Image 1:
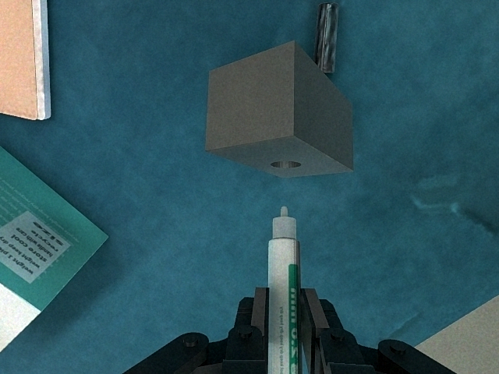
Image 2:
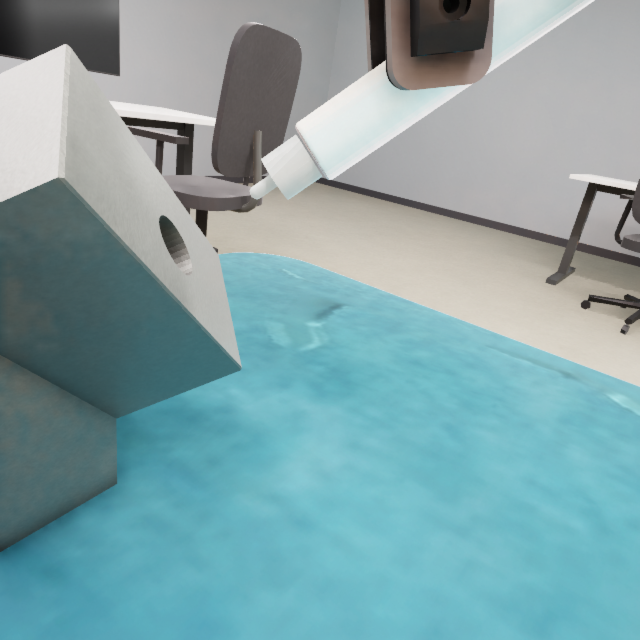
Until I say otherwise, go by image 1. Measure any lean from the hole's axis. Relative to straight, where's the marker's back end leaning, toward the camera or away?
It's leaning toward the camera.
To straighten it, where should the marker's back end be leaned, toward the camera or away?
It should be leaned away from the camera.
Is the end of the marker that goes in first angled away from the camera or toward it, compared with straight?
away
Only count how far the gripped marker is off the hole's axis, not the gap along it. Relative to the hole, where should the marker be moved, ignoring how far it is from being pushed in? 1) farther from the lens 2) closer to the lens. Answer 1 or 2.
1
